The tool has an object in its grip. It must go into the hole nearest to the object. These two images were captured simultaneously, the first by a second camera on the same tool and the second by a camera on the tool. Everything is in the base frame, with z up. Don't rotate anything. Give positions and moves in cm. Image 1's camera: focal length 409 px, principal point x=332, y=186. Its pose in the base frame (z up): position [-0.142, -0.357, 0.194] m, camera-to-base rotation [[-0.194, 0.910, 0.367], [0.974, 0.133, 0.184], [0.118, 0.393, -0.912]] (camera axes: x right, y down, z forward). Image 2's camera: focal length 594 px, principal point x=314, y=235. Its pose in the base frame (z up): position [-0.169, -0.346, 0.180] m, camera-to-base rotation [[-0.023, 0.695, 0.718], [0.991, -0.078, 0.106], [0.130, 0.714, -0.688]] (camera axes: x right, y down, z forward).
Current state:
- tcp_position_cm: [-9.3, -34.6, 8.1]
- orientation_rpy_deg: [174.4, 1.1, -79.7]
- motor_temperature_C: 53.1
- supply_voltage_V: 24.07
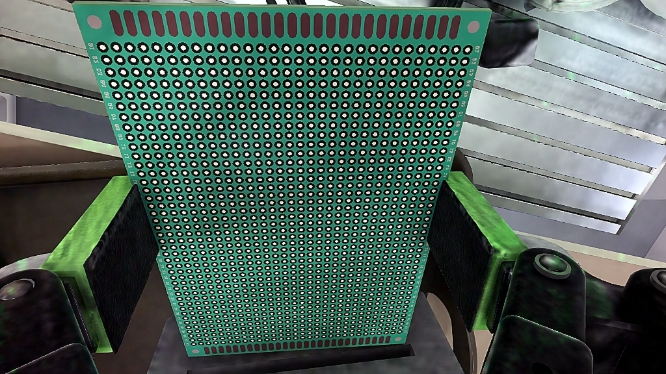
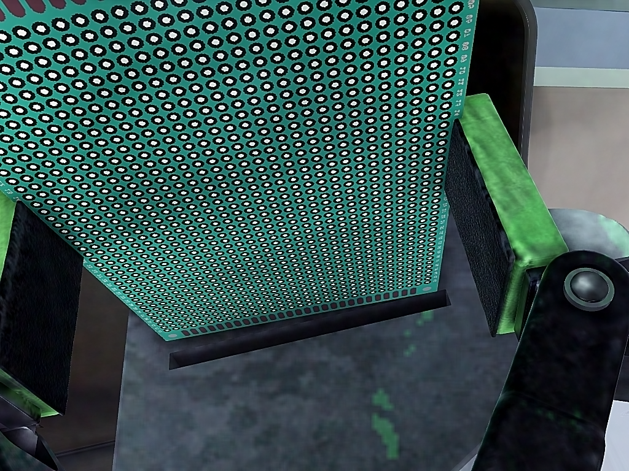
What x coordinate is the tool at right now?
-9.3
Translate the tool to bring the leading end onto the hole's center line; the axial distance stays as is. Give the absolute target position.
[-9.3, -34.5, 8.4]
